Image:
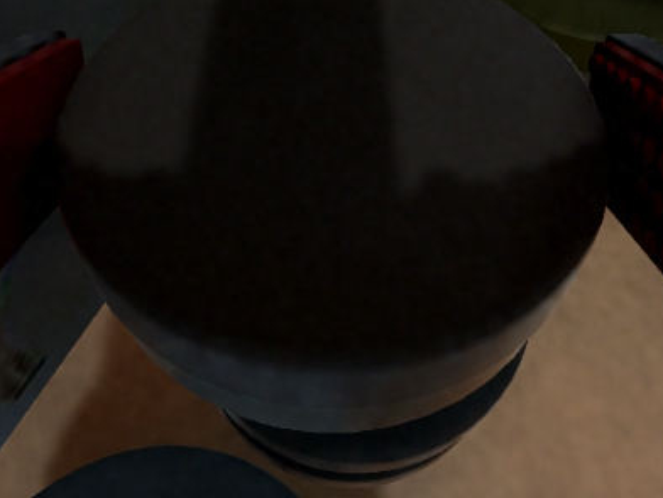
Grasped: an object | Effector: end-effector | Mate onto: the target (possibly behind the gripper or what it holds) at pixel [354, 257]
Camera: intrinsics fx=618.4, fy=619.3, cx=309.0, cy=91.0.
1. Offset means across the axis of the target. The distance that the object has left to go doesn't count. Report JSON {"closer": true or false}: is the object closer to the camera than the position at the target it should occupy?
{"closer": true}

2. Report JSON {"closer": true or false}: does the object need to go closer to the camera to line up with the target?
{"closer": false}

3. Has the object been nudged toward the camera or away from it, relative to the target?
Toward it

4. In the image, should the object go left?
No

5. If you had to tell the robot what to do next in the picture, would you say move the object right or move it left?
I'd say move it right.

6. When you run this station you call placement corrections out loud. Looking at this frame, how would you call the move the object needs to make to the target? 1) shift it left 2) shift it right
2

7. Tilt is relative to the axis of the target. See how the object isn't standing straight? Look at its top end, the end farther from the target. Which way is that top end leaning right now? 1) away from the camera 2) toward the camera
1

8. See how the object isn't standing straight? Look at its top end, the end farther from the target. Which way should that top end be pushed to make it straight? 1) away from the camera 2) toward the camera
2
